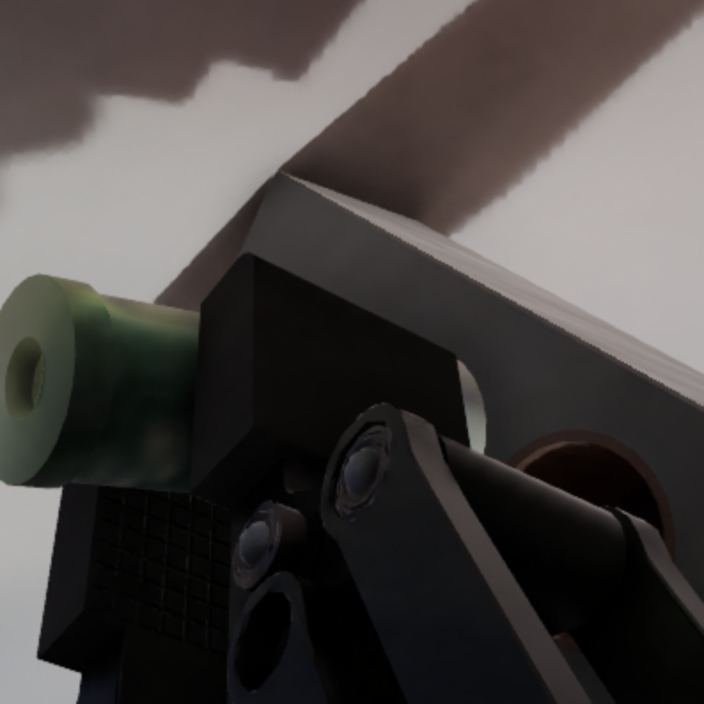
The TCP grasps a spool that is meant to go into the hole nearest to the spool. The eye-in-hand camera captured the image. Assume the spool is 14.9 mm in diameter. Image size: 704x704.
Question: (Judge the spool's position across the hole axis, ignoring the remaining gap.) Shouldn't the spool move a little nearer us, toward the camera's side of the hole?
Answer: Yes
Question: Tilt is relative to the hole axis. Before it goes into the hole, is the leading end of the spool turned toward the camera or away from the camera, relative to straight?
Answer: toward
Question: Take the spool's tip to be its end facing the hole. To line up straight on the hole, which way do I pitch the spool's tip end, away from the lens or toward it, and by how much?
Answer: Away from the lens, 10°
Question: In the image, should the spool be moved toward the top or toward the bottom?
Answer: Bottom
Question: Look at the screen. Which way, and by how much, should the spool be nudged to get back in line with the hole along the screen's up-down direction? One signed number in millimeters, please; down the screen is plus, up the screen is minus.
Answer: +7 mm
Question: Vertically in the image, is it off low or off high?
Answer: High
